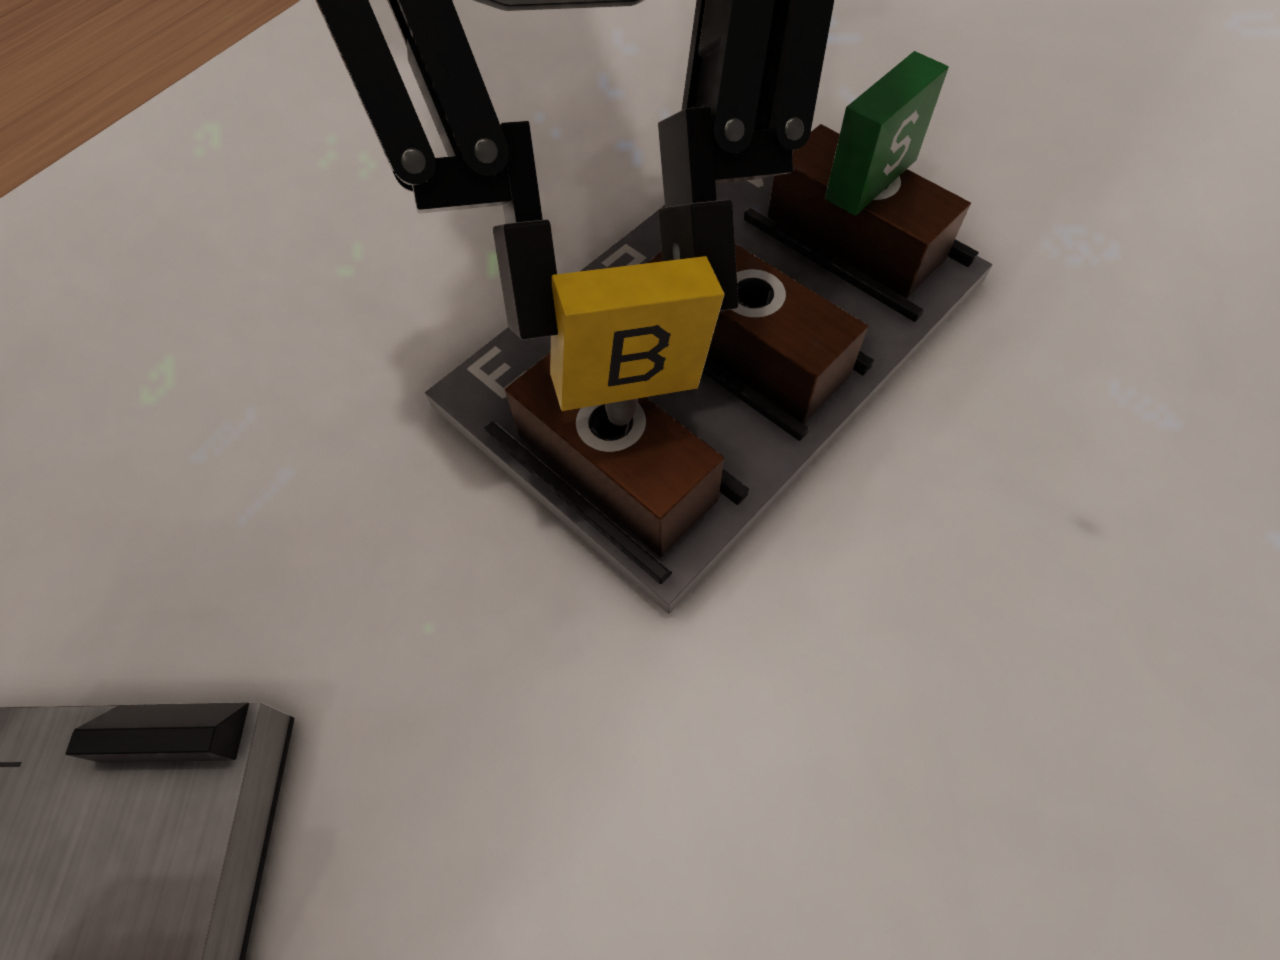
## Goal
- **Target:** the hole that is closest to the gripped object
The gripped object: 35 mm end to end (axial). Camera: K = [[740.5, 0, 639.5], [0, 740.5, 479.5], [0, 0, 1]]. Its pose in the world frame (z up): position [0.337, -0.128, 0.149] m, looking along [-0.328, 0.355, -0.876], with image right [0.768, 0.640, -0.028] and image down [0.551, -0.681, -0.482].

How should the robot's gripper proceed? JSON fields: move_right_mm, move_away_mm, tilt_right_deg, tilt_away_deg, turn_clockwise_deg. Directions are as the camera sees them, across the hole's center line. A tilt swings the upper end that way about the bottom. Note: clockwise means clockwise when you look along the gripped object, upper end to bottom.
{"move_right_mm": -1.8, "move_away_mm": 0.5, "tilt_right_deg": -8, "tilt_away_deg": -2, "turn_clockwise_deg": 0}

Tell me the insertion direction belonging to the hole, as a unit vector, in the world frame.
[0.00, 0.00, -1.00]

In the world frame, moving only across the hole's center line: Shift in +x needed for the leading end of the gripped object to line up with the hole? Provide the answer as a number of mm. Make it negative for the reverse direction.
-1.6

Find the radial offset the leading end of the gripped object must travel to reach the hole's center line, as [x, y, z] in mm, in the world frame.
[-1.6, -0.9, 0.0]
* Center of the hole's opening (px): (610, 421)
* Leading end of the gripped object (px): (619, 417)
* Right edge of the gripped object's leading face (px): (632, 416)
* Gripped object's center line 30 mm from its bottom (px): (635, 306)
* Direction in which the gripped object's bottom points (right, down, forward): [-0.11, 0.53, 0.84]
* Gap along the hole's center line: 2.0 mm
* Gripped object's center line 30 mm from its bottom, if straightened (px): (609, 313)
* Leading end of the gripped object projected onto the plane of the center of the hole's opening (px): (619, 422)
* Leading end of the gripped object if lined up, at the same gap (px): (610, 415)
